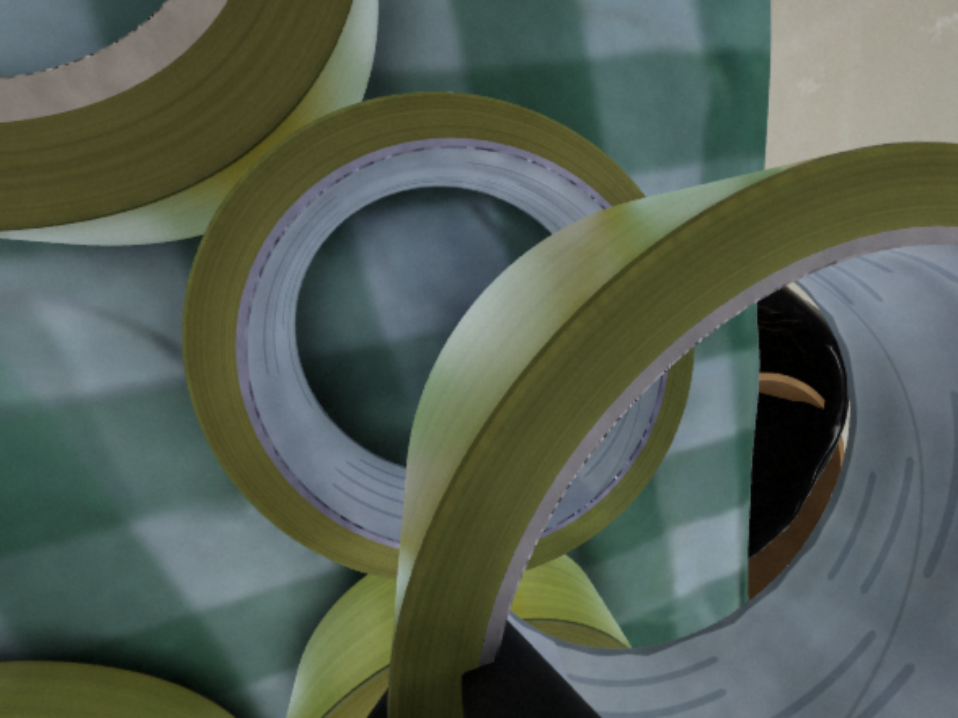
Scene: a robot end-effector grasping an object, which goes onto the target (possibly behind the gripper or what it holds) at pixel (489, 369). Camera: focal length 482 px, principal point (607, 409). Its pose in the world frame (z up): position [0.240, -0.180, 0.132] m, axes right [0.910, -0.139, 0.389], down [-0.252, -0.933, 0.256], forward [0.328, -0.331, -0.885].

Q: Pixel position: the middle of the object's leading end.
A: (680, 470)
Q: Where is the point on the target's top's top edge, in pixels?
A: (469, 89)
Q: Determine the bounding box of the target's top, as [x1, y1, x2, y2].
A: [182, 90, 694, 586]
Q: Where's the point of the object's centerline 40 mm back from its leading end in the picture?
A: (860, 626)
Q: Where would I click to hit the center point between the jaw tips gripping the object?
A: (465, 680)
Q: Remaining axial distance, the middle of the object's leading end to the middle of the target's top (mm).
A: Hard to tell from nearly end-on: roughly 18 to 29 mm. A side view would settle it.
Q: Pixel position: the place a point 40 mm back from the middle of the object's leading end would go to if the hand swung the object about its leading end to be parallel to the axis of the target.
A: (878, 609)
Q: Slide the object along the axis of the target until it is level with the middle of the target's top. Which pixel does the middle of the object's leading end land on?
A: (629, 434)
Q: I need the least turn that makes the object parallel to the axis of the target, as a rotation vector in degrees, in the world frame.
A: [-2, 3, 0]
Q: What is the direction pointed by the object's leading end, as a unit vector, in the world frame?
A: [0.06, 0.03, -1.00]
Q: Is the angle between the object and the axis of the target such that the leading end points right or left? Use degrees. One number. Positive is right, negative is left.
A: 3
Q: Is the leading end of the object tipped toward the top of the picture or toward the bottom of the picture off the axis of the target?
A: up
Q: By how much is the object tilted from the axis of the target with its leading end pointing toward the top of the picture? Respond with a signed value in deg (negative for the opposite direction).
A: 2
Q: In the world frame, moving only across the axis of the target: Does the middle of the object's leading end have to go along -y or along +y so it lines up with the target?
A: +y
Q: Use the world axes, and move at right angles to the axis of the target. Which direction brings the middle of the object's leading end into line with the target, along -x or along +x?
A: -x
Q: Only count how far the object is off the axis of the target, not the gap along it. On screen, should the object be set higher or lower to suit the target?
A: higher
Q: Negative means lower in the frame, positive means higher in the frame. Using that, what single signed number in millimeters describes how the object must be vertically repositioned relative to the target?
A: +16.7 mm
